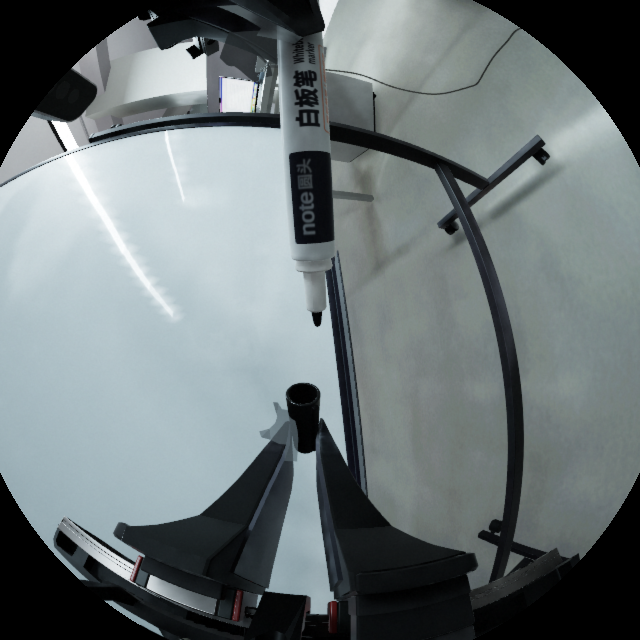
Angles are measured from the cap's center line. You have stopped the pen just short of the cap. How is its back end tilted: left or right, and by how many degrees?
Left, 4°
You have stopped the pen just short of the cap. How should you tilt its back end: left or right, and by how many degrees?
Right, 4°
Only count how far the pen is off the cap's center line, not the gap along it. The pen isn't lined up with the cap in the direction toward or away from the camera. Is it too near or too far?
Too far
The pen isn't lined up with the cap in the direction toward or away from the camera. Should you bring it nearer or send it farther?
Nearer
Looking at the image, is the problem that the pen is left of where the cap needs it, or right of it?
It's right of it.
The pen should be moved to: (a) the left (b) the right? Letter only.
a
